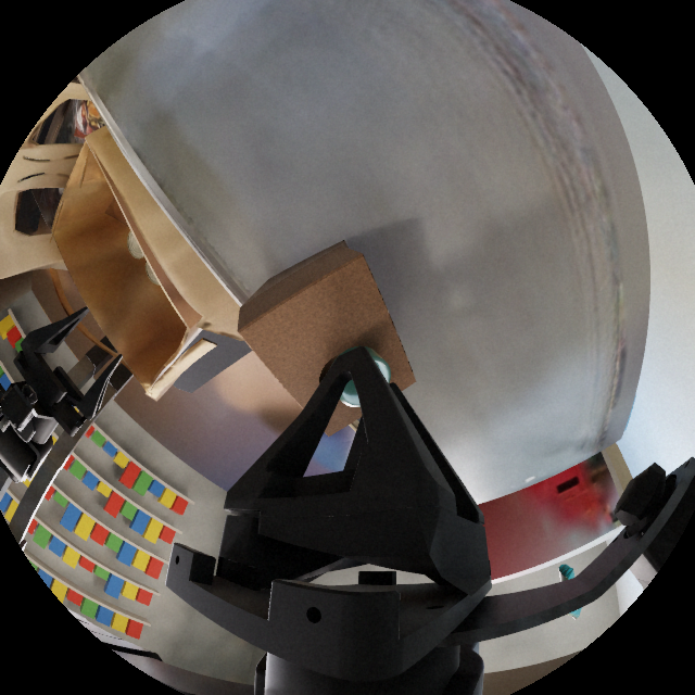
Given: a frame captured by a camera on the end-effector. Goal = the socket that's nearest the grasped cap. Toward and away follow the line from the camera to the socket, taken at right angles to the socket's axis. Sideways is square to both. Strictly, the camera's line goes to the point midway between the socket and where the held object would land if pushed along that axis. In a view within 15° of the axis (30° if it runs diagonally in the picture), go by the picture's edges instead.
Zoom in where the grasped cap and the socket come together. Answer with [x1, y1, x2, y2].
[280, 320, 400, 440]
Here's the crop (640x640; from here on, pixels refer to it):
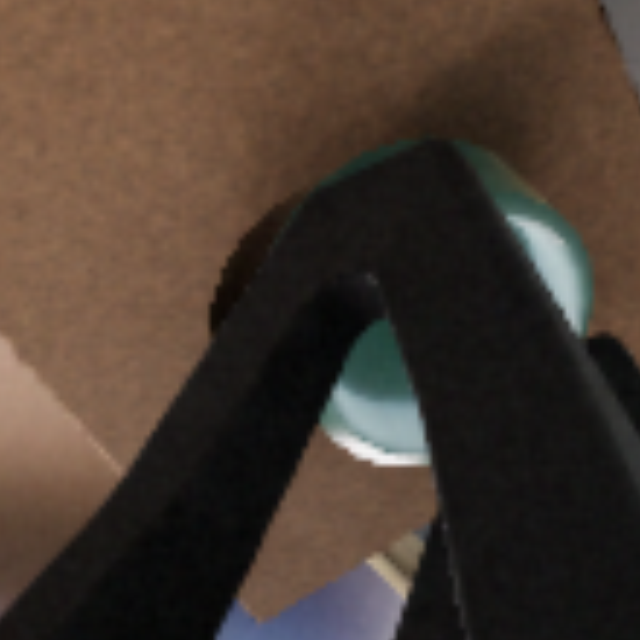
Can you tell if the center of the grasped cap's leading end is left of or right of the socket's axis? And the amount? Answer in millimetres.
Right, 4.7 mm
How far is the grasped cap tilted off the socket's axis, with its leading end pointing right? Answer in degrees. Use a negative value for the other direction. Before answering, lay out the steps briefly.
Leading end at (404, 274)
10 mm back along its center line: (450, 329)
If it were straight, that would be at (444, 335)
The difference has a component of 7.4 px right
At about 11.43 px/mm, that's 7.4 / 11.43 = 0.6 mm
Its tail end leans asin(0.6 / 10) = 3° that way, so its leading end points left
Answer: -3
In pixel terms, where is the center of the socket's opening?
(361, 302)
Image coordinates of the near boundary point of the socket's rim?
(291, 194)
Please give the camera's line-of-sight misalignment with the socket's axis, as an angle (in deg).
40°
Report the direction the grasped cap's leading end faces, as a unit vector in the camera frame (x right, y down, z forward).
[-0.38, -0.41, 0.83]
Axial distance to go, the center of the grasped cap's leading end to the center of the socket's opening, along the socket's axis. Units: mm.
2.7 mm
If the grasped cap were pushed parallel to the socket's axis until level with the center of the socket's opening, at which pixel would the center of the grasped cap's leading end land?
(394, 259)
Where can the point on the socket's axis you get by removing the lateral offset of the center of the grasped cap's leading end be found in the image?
(371, 317)
